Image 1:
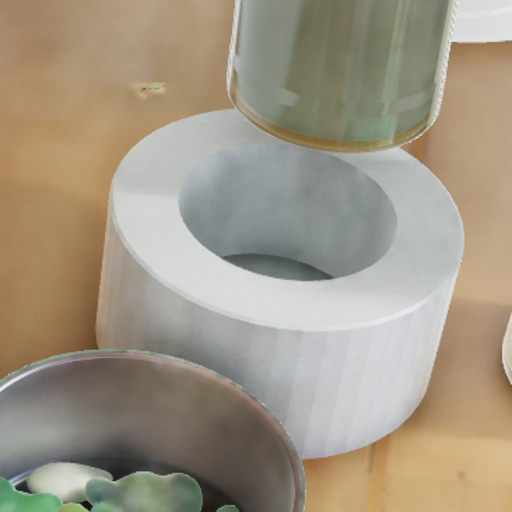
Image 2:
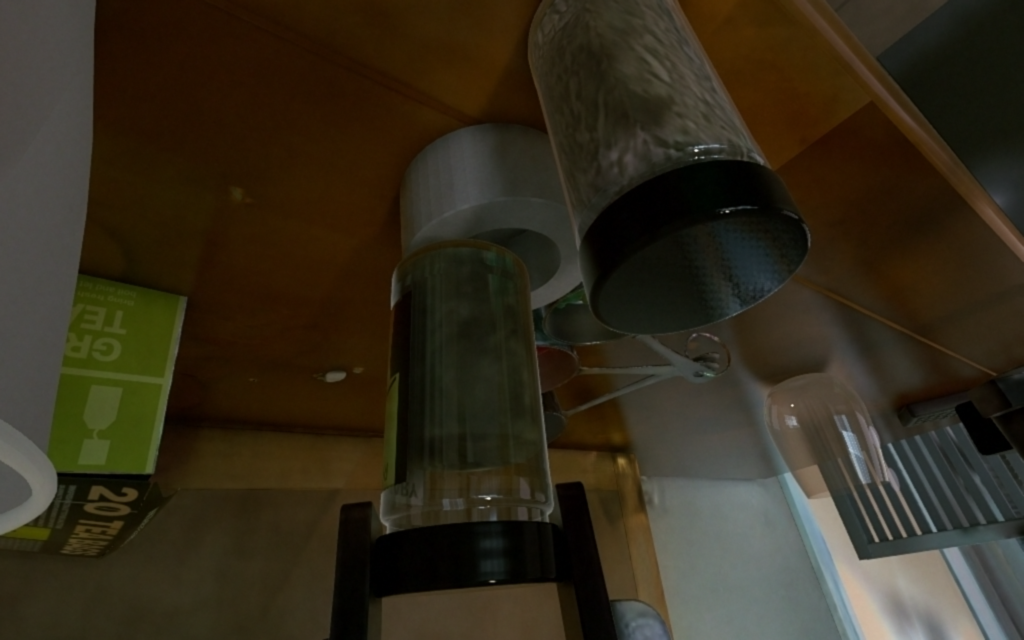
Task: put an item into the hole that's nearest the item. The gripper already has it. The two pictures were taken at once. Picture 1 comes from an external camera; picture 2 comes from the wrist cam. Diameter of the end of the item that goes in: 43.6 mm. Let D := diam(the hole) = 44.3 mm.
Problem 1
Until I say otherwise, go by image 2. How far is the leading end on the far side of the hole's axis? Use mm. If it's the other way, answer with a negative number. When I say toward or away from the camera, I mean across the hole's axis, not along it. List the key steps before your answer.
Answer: Image 2: leading end at (461, 278), hole at (502, 267)
Image 1: leading end at (332, 100), hole at (288, 209)
Let g be the gap along the axis, d the offset away from image 2's camera, and s the offset to the right in image 2
s ≈ -14.3 mm
In image 2 it looks 1.2 mm out along the axis: 0.81 g + 0.58 d + 0.03 s = 1.2
In image 1 it looks 23.5 mm out along the axis: 0.8 g - 0.35 d - 0.49 s = 23.5
Solving: g = 13.6 mm, d = -16.1 mm
So: -16.1

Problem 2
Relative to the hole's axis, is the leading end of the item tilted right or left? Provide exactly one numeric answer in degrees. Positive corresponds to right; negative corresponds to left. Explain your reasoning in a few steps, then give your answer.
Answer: Leading end at (461, 278)
50 mm back along its center line: (465, 427)
If it were straight, that would be at (477, 426)
The difference has a component of 12.2 px left
At about 3.64 px/mm, that's 12.2 / 3.64 = 3.4 mm
Its rear end leans asin(3.4 / 50) = 4° that way, so its leading end points right
So: 4

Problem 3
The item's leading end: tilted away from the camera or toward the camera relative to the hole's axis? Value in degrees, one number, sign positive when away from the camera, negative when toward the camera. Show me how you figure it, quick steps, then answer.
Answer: If it were straight, the item would be seen about 55° from end-on
It's seen about 56° from end-on
Its rear end leans 56 - 55 = 1° away from the camera, so its leading end points toward the camera
So: -1
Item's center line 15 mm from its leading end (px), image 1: (341, 35)
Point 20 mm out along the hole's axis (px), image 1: (302, 127)
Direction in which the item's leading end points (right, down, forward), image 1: [-0.08, 0.80, 0.60]
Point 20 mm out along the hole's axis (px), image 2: (509, 314)
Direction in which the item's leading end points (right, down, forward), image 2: [-0.07, -0.87, 0.49]
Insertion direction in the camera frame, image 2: [-0.14, -0.86, 0.49]
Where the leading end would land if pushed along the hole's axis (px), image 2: (458, 245)
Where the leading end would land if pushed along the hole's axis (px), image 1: (321, 153)
